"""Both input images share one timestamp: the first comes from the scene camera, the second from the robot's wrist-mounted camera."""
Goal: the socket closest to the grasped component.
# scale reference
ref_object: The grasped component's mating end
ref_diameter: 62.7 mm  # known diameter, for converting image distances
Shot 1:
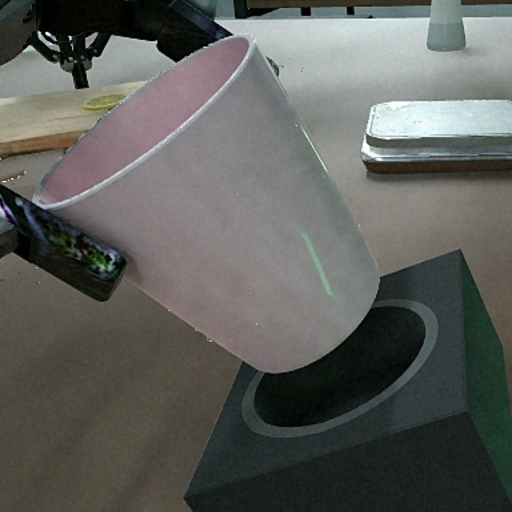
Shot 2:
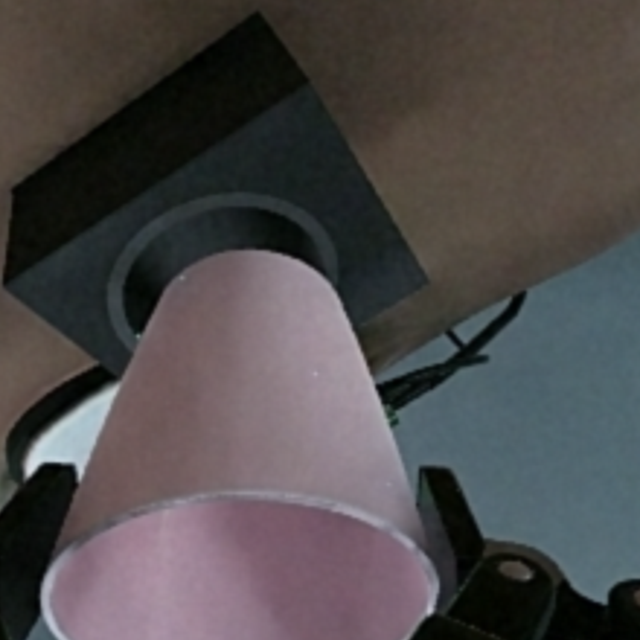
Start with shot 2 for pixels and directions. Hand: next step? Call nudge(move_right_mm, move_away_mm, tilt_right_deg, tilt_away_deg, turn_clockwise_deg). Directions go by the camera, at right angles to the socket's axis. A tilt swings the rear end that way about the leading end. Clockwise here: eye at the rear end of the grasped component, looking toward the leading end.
nudge(-4.4, 3.0, 13, 3, 0)
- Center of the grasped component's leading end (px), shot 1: (314, 312)
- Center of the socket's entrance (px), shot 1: (339, 361)
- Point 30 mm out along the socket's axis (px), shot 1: (300, 290)
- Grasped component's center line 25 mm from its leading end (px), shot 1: (270, 262)
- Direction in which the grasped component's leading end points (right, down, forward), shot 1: [0.50, 0.68, 0.53]
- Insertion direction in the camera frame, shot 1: [0.39, 0.83, 0.40]
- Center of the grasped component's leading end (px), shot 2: (250, 320)
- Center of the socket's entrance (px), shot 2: (227, 293)
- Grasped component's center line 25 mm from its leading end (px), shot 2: (249, 383)
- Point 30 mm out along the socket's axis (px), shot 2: (246, 360)
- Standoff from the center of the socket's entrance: 18.2 mm
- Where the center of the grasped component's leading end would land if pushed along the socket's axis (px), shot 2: (238, 282)
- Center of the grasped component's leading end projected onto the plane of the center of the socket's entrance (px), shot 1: (337, 354)
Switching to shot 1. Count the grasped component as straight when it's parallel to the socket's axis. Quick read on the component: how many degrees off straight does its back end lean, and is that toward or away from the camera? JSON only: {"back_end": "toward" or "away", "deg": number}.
{"back_end": "toward", "deg": 7}
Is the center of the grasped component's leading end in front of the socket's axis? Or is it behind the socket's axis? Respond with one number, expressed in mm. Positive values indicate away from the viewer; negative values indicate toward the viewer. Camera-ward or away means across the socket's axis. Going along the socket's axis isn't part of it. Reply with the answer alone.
5.2
